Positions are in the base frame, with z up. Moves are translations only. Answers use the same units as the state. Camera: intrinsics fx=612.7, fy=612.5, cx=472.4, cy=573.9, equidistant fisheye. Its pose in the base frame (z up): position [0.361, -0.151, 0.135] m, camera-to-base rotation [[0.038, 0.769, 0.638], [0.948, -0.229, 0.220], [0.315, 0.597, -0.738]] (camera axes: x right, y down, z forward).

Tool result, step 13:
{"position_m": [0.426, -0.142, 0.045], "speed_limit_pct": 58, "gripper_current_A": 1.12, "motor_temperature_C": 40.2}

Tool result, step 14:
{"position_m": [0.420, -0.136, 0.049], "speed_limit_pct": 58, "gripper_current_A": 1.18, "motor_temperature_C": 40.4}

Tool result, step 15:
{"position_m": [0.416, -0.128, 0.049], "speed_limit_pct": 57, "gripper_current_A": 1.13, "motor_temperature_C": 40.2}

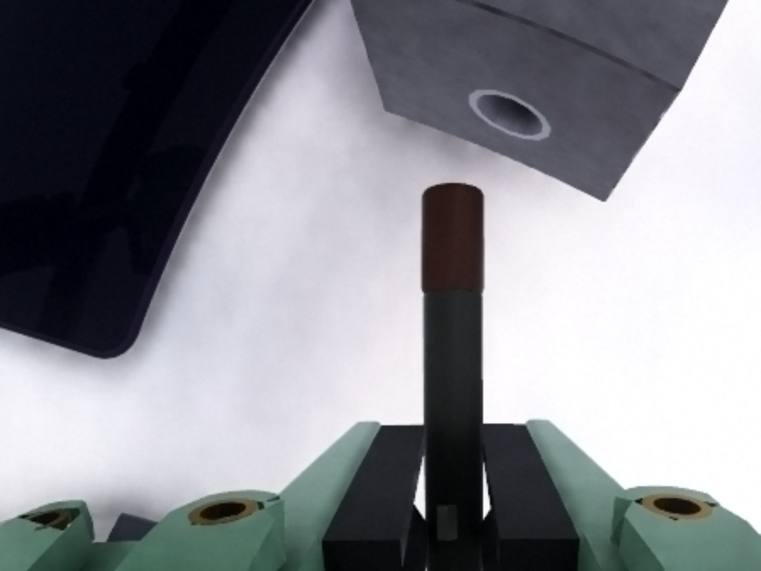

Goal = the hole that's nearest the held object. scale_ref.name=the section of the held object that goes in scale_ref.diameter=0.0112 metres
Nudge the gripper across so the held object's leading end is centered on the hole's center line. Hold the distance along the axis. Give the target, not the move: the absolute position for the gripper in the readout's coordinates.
[0.417, -0.126, 0.050]
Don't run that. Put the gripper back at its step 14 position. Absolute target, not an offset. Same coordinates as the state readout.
[0.420, -0.136, 0.049]
